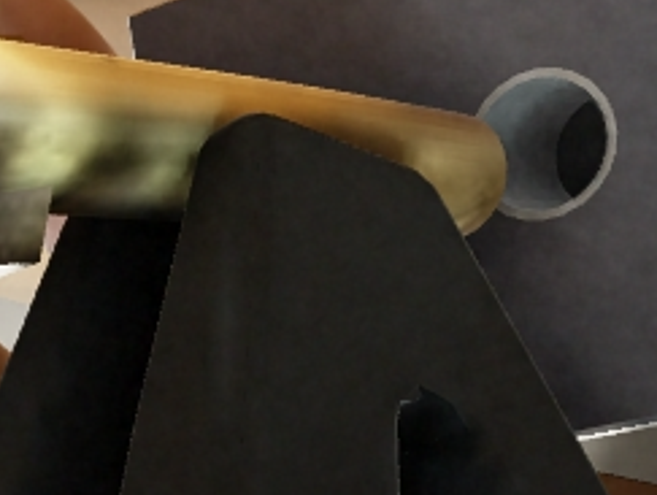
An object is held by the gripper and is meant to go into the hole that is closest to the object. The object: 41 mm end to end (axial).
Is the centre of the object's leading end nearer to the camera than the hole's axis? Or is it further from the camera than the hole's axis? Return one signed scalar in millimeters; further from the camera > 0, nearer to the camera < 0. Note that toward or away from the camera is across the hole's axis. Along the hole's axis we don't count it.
0
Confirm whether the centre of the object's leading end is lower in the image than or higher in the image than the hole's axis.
lower
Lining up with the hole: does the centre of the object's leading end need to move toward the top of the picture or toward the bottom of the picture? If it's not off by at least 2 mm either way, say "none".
up
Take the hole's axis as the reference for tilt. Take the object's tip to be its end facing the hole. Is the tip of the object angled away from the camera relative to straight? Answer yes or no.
no
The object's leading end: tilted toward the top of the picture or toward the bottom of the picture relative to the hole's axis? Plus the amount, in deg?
1° down
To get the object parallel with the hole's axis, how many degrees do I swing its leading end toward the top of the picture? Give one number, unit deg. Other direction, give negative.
1
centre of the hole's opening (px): [540, 143]
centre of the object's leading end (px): [459, 177]
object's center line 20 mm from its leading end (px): [234, 153]
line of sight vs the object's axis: 37°
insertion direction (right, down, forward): [0.54, 0.08, 0.84]
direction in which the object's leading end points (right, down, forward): [0.60, 0.10, 0.79]
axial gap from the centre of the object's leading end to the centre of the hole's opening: 9 mm
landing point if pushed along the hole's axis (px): [534, 183]
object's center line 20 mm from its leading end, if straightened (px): [255, 164]
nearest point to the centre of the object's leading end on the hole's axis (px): [465, 136]
